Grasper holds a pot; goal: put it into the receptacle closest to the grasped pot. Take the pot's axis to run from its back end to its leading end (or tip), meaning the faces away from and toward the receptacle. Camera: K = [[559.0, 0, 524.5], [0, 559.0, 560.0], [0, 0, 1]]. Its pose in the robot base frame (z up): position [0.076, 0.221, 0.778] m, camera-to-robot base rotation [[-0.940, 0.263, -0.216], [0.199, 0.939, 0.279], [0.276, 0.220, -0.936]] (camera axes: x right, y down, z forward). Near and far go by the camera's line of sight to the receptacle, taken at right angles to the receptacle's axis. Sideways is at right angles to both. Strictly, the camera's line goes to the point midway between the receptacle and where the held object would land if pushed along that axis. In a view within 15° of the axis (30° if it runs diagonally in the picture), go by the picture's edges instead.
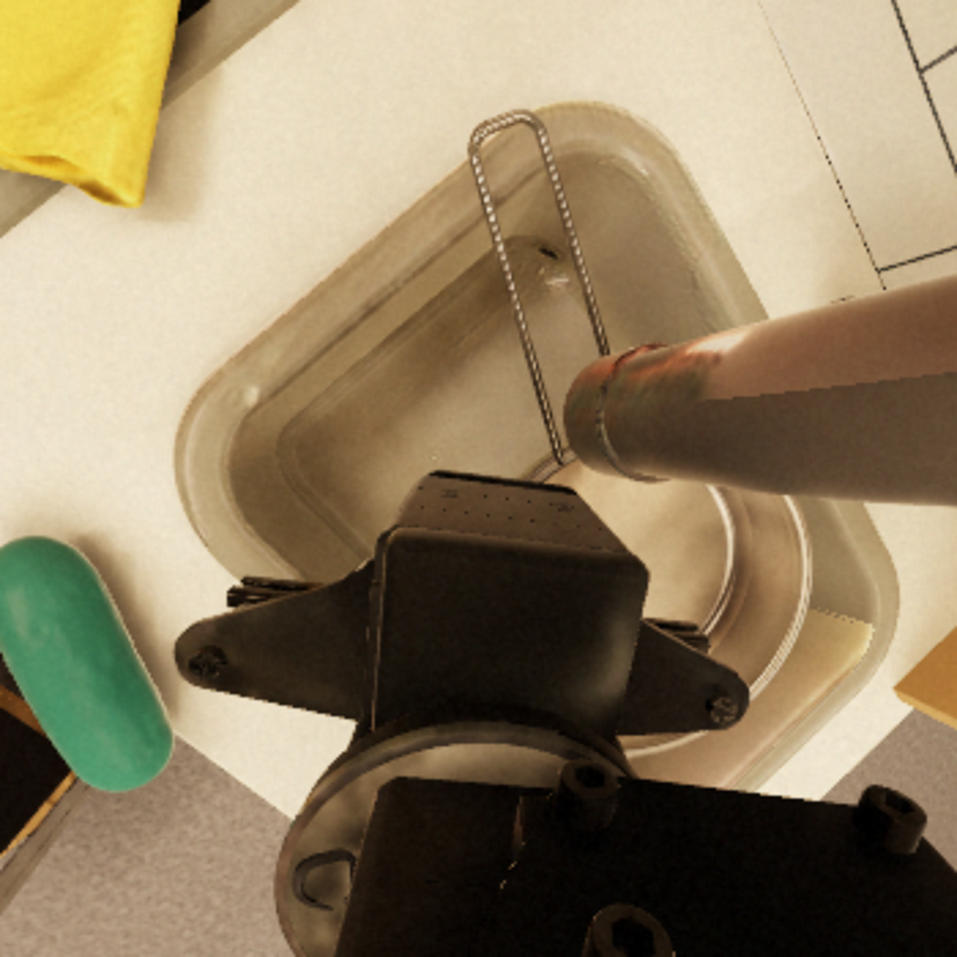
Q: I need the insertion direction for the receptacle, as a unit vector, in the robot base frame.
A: [0.00, 0.00, -1.00]

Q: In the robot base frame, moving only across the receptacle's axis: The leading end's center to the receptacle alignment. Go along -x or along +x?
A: -x

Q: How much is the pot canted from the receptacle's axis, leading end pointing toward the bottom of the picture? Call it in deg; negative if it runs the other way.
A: -8

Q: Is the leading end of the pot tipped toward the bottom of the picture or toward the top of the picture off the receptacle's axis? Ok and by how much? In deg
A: 8° up

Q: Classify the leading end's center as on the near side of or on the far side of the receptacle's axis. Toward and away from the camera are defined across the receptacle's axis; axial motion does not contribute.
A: Near side

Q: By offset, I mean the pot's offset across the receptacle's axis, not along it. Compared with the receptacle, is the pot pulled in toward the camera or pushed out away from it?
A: Pulled in

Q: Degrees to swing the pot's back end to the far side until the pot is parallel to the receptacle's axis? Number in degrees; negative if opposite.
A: +2

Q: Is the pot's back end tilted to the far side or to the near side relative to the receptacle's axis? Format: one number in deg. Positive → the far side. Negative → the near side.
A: -2

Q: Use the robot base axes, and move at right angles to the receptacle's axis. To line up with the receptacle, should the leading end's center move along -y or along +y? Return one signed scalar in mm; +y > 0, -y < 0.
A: +2.8
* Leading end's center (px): (611, 571)
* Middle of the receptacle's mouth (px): (622, 563)
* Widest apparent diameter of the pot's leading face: 270 px
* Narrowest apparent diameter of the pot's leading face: 238 px
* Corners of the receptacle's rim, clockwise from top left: (170, 464), (615, 93), (907, 624), (628, 892)
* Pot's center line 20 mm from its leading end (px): (634, 596)
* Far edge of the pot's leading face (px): (710, 624)
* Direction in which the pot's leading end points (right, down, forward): [-0.18, -0.33, 0.93]
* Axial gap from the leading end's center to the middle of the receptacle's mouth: 12.3 mm
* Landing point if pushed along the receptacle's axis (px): (596, 562)
